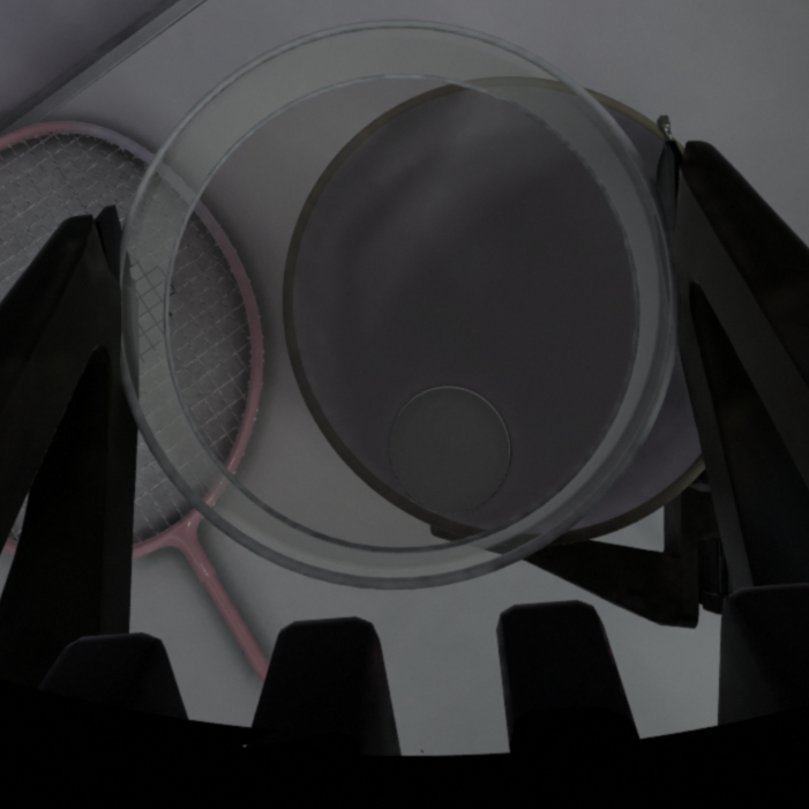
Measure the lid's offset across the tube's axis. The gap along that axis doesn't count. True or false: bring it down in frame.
False
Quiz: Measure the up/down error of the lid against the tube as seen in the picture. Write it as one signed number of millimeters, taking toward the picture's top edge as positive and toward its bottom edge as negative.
-2.4 mm
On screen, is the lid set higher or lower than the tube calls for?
lower
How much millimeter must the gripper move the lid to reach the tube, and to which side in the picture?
16.3 mm to the right
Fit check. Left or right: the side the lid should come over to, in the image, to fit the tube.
Right
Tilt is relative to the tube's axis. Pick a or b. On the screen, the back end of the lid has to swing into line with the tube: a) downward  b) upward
b
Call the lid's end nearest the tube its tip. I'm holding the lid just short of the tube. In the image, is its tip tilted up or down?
Up
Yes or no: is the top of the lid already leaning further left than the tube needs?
yes
